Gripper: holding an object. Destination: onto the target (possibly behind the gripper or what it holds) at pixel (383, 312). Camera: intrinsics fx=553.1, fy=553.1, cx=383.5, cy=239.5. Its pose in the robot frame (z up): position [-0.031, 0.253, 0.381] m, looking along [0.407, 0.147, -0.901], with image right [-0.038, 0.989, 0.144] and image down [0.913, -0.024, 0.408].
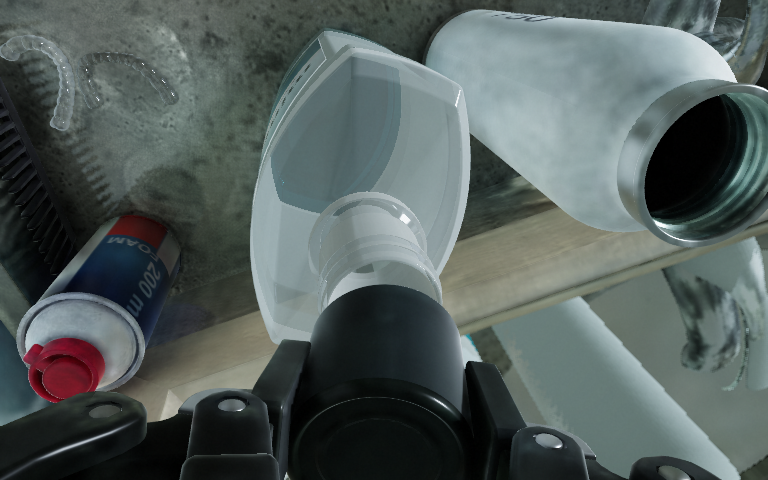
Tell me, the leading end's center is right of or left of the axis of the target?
left

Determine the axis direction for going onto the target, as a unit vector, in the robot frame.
[0.00, 0.00, -1.00]

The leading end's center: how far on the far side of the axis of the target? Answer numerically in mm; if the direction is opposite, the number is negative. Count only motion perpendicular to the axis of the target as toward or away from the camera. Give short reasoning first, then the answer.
Leading end at (385, 348), target at (383, 312)
Gap along the axis ≈ 6.4 mm
Pushed straight on, it lands at (382, 335)
Its miss has a component of 22.2 px away from the camera
Scale that way ≈ 2.95 px/mm
Offset = 22.2 / 2.95 = 7.5 mm
=> 7.5

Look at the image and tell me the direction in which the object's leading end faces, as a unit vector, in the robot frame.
[-0.01, 0.18, -0.98]

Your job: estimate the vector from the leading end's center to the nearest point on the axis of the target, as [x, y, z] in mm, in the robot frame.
[-7.8, 0.0, 0.0]

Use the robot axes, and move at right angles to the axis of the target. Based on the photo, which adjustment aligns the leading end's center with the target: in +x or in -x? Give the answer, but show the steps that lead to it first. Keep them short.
Move right ≈ 1.9 mm, along [-0.25, 0.97, 0.00]
Move away from the camera ≈ -7.5 mm, along [0.97, 0.25, 0.00]
x: 1.9 × -0.25 + -7.5 × 0.97 = -7.7 mm
=> -x
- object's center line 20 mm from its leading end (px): (382, 397)
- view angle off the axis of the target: 33°
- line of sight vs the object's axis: 36°
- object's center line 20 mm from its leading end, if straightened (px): (397, 396)
